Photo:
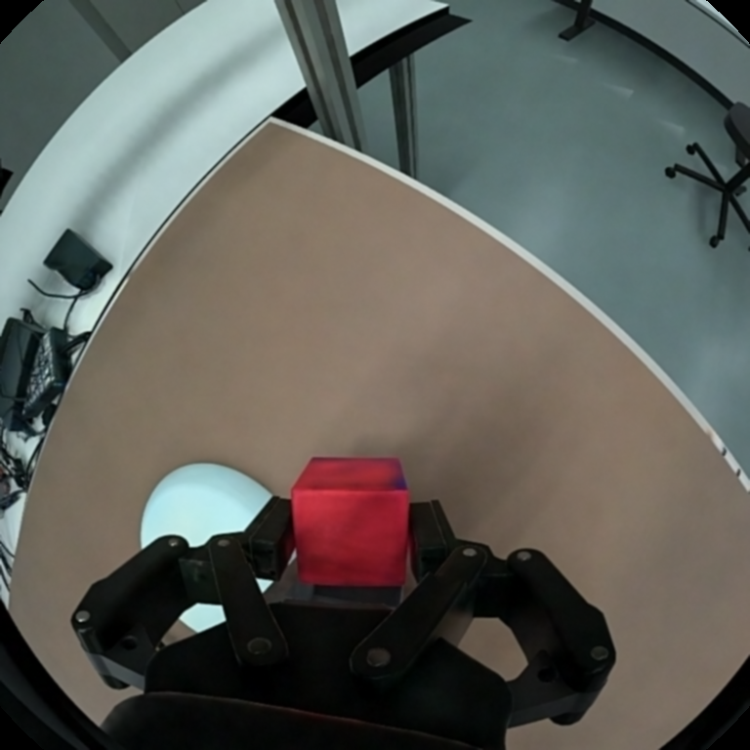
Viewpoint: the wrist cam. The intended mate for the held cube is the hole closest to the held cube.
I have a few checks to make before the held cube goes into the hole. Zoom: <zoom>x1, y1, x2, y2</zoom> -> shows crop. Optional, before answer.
<zoom>250, 420, 460, 630</zoom>
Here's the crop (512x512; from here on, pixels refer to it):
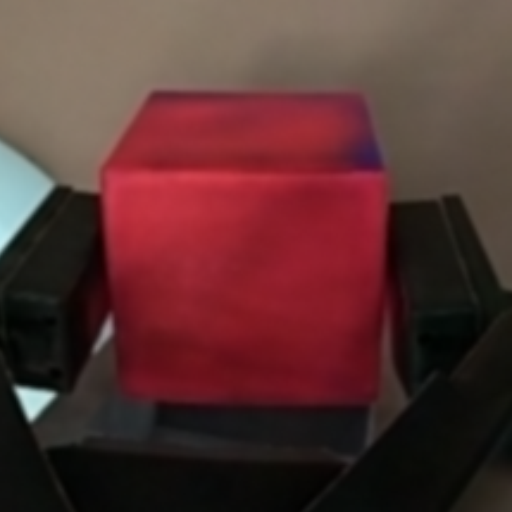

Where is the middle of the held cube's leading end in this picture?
[254, 339]

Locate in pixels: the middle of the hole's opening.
[247, 395]

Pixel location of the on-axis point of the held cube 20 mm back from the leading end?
[252, 259]

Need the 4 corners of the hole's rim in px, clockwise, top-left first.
[160, 329], [378, 360], [368, 478], [81, 429]

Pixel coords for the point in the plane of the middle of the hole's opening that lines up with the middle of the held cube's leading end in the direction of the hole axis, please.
[251, 381]

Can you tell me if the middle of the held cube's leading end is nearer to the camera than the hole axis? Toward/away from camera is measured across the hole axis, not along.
no

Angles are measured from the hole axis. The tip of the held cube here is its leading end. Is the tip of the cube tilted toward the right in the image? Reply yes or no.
yes

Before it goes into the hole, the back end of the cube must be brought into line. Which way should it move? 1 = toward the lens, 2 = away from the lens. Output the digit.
2

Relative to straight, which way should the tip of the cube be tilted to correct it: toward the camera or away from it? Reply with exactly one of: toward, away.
toward

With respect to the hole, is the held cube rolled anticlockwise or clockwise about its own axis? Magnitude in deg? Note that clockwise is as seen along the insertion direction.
7° anticlockwise

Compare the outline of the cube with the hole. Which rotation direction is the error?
Counterclockwise

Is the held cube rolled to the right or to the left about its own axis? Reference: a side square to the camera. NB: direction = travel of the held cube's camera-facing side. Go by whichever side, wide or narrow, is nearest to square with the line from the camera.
left

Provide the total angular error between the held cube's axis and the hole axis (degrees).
10
